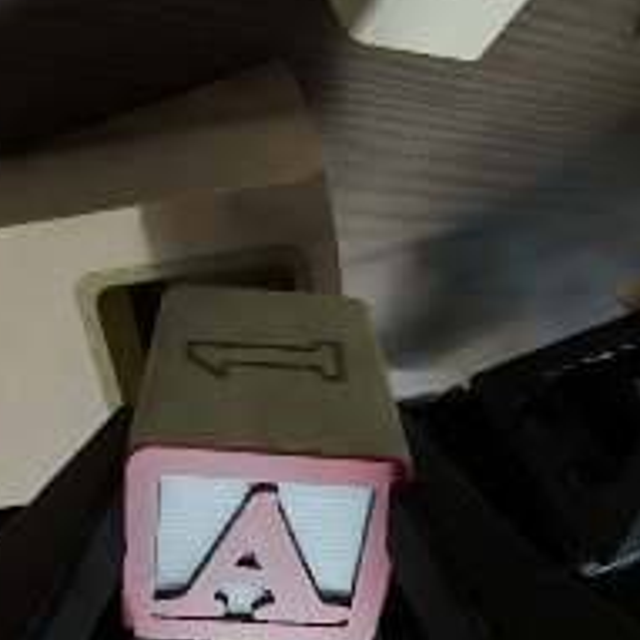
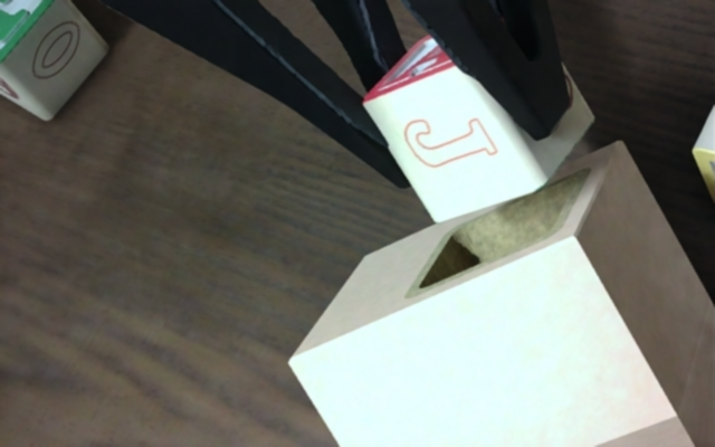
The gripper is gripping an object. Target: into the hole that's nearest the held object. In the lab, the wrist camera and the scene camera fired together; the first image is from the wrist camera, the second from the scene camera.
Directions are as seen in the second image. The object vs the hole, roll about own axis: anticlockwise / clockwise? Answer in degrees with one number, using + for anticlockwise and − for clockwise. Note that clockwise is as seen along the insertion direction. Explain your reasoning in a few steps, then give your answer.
Across its leading end, its midline runs from (461, 189) to (572, 151)
Matched to the hole, that would run from (455, 198) to (578, 142)
So it's rolled about 15° clockwise
=> -15
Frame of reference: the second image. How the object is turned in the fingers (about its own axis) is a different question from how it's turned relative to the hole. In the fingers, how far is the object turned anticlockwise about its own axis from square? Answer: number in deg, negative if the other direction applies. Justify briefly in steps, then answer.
Across its leading end, its midline runs from (461, 189) to (572, 151)
Square in the fingers, that would run from (458, 193) to (575, 147)
So it's rolled about 6° clockwise
=> -6
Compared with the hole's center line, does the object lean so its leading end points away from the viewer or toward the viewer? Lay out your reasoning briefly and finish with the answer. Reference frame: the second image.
If it were straight, the object would be seen about 77° from end-on
It's seen about 73° from end-on
Its rear end leans 77 - 73 = 4° toward the viewer, so its leading end points away from the viewer
=> away
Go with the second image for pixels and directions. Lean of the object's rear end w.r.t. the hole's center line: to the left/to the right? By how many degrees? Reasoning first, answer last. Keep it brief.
Leading end at (515, 170)
30 mm back along its center line: (441, 50)
If it were straight, that would be at (444, 46)
The difference has a component of 4.1 px to the left
At about 4.93 px/mm, that's 4.1 / 4.93 = 0.8 mm
Its rear end leans asin(0.8 / 30) = 2° that way, so its leading end points to the right
=> left, 2 degrees
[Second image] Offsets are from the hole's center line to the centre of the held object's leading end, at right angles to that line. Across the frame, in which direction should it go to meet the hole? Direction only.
left
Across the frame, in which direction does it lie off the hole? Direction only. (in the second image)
right
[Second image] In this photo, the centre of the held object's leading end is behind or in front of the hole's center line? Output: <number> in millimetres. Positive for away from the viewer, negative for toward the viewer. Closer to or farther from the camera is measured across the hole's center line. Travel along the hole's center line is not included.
-0.8
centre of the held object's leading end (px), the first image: (259, 374)
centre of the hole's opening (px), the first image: (209, 360)
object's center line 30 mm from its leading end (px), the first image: (259, 554)
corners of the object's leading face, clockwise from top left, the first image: (162, 280), (374, 297), (343, 456), (155, 444)
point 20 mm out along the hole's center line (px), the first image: (198, 444)
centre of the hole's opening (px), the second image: (499, 231)
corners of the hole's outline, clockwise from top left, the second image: (454, 230), (580, 173), (550, 233), (415, 292)
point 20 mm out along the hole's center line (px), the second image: (452, 150)
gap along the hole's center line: 9.8 mm
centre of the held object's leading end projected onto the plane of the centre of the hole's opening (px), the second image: (538, 210)
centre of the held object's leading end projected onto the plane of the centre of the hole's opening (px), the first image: (259, 338)
